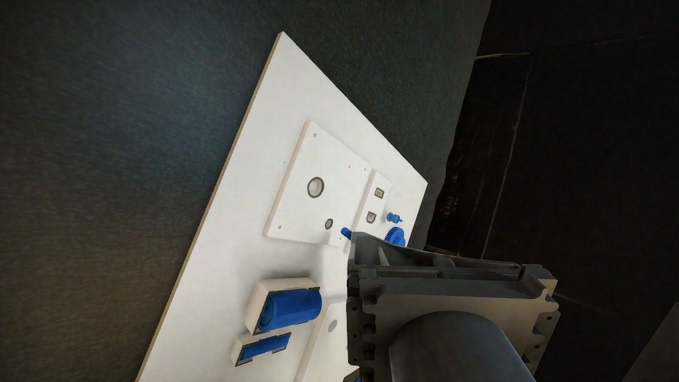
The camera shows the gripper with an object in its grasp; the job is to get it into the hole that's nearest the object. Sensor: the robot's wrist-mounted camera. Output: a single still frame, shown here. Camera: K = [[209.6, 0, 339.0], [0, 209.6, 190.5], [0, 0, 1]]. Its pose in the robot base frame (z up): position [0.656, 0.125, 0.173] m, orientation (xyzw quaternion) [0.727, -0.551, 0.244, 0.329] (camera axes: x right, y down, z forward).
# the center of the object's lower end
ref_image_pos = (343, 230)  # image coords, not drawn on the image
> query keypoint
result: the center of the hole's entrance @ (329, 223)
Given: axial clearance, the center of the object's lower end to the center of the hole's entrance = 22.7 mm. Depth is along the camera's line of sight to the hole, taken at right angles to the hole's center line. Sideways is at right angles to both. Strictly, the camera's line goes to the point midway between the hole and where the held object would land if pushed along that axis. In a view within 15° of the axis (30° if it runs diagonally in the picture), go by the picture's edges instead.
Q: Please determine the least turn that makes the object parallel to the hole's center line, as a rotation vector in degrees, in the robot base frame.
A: [11, 6, 0]
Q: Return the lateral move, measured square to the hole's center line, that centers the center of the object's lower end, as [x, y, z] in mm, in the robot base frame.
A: [0.0, 0.1, 0.0]
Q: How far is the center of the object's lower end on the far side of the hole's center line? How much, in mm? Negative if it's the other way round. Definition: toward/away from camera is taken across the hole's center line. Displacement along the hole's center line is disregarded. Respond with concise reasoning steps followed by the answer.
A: Leading end at (343, 230), hole at (329, 223)
Gap along the axis ≈ 22.7 mm
Pushed straight in, it lands at (329, 223)
Its miss has a component of 0.1 px to the far side
Scale that way ≈ 0.59 px/mm
Offset = 0.1 / 0.59 = 0.2 mm
Final answer: +0.2
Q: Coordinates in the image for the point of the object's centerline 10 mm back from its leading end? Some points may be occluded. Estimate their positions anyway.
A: (349, 234)
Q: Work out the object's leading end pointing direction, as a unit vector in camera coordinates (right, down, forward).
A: [-0.56, -0.27, 0.79]
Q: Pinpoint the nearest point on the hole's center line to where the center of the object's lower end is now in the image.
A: (343, 230)
